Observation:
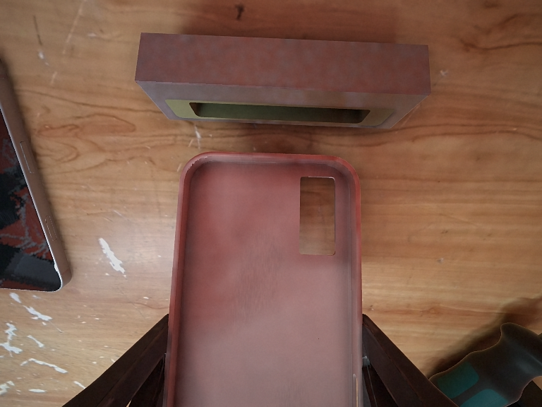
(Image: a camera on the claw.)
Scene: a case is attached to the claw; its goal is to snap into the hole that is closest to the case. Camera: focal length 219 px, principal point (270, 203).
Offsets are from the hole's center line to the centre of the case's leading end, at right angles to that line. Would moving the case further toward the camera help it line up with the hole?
Yes
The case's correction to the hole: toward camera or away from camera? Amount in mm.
Toward camera, 4 mm.
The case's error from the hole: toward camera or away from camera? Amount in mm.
Away from camera, 4 mm.
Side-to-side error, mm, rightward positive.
-3 mm
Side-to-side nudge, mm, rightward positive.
3 mm
